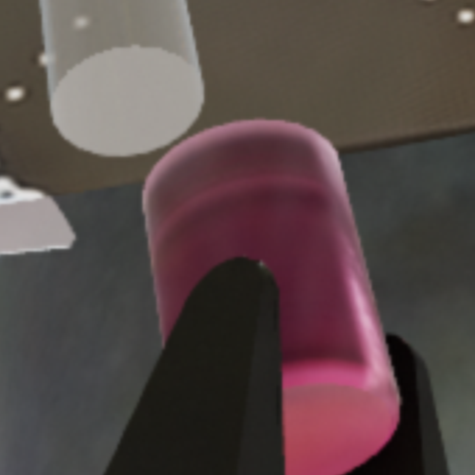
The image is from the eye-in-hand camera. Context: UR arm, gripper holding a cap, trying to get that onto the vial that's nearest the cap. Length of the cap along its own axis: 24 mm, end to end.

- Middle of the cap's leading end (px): (242, 185)
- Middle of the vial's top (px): (127, 102)
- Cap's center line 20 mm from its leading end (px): (285, 397)
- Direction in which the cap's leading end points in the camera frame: [-0.18, -0.66, 0.73]
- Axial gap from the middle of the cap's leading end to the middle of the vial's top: 3.2 mm
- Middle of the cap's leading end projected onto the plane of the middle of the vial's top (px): (236, 157)
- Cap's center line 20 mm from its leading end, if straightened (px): (286, 386)
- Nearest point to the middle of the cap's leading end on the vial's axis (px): (132, 130)
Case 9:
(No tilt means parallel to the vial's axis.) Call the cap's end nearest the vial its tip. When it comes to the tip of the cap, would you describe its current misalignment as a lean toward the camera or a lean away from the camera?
Toward
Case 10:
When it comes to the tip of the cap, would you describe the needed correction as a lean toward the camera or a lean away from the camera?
Away
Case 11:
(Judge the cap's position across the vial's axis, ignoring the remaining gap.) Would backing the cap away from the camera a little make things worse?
Yes
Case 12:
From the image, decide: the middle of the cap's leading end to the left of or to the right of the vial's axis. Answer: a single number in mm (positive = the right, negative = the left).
8.0
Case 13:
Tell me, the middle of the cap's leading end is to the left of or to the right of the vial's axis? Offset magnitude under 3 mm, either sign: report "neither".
Right
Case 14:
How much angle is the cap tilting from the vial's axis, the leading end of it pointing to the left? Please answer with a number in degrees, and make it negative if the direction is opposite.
-1
